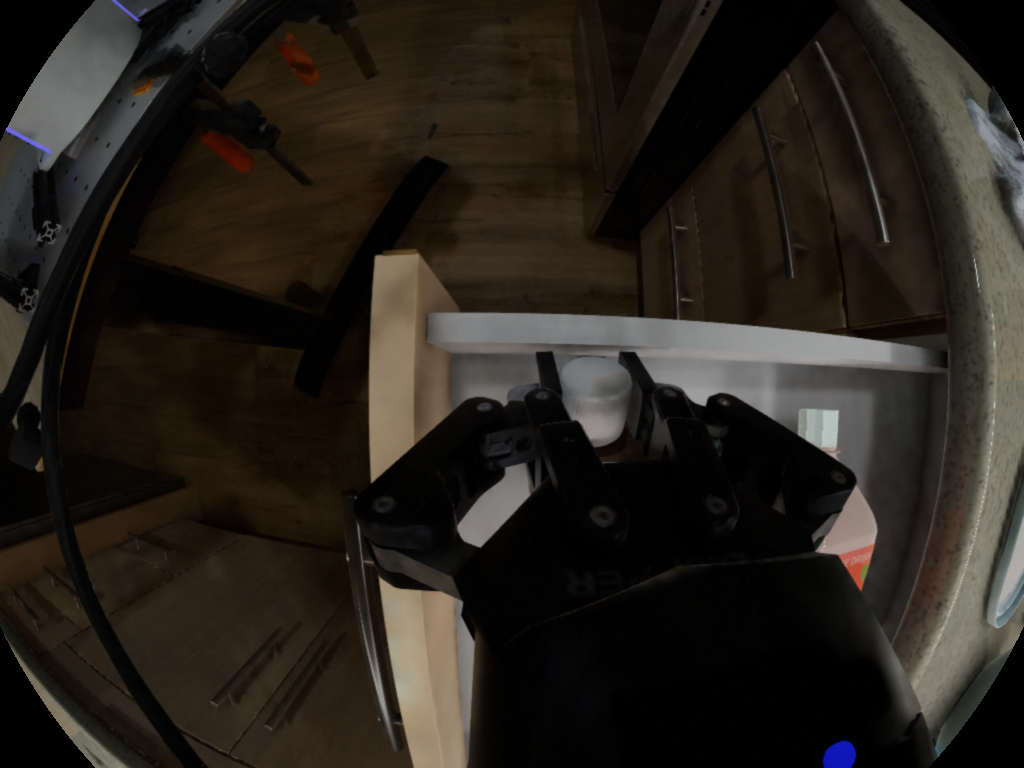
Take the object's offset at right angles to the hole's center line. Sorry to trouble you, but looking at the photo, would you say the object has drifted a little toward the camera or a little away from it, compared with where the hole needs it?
away
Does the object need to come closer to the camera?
Yes.
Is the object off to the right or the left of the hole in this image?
The left
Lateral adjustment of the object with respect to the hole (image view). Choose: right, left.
Right
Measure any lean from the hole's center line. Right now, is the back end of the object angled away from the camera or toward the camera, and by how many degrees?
Toward the camera, 8 degrees
